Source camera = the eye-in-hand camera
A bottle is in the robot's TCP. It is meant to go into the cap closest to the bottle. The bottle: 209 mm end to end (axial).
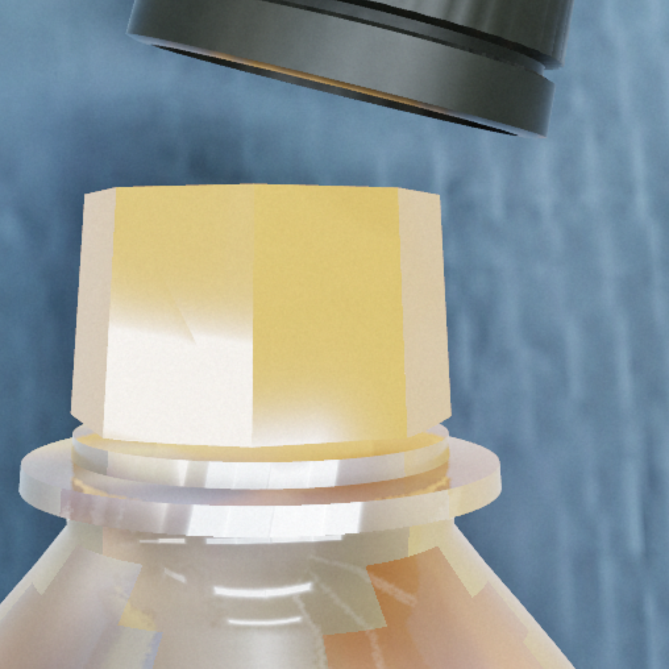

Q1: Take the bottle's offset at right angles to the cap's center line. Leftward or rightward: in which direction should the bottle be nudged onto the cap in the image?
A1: Rightward
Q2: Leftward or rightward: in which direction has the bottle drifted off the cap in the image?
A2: Leftward
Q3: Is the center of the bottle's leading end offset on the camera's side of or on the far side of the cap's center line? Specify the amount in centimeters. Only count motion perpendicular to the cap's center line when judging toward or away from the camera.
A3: Can't tell exactly from this view: somewhere between 0.60 cm to the camera's side and 0.70 cm to the far side. A closer look or another angle would help.
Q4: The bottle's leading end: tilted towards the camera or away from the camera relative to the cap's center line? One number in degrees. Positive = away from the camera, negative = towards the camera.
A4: +7
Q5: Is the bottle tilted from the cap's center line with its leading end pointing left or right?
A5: left
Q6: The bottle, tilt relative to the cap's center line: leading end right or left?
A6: left
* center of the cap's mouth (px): (331, 89)
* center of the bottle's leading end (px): (261, 193)
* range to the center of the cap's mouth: 7.6 cm
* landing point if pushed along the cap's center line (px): (287, 79)
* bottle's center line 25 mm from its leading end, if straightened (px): (167, 601)
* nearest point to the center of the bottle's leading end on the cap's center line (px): (305, 206)
